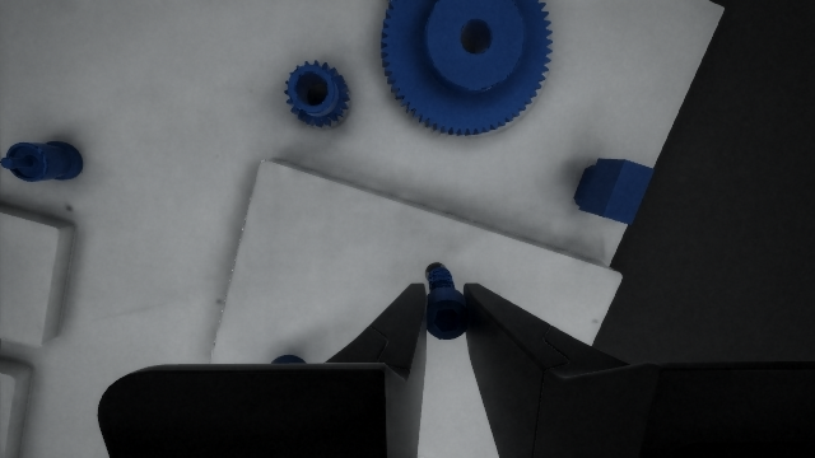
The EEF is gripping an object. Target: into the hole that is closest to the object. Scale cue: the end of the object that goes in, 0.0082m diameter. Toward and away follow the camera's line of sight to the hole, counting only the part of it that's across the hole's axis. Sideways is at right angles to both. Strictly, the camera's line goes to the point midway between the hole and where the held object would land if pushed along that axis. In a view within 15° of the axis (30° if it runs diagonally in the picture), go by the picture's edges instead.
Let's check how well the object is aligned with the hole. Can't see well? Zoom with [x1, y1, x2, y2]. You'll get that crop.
[370, 200, 500, 330]
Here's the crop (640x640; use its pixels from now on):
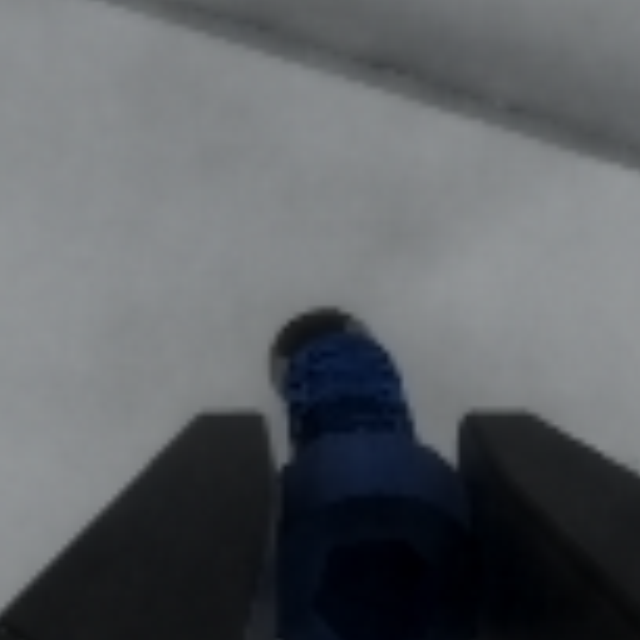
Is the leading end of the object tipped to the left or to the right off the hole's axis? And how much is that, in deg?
6° right
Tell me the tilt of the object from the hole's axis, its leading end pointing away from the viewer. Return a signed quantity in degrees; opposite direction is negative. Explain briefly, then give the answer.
If it were straight, the object would be seen about 22° from end-on
It's seen about 25° from end-on
Its tail end leans 25 - 22 = 3° away from the viewer, so its leading end points toward the viewer
So: -3
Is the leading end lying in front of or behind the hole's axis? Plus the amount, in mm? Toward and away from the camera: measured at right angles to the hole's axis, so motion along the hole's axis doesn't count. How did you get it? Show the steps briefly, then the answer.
Leading end at [340, 382], hole at [324, 363]
Gap along the axis ≈ 17.2 mm
Pushed straight in, it lands at [305, 309]
Its miss has a component of 56.8 px toward the viewer
Scale that way ≈ 11.82 px/mm
Offset = 56.8 / 11.82 = 4.8 mm
So: 4.8 mm in front
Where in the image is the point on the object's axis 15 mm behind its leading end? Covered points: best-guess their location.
[360, 482]
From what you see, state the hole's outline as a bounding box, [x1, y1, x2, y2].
[269, 310, 378, 415]
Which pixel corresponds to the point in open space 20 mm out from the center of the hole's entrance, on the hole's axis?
[368, 457]
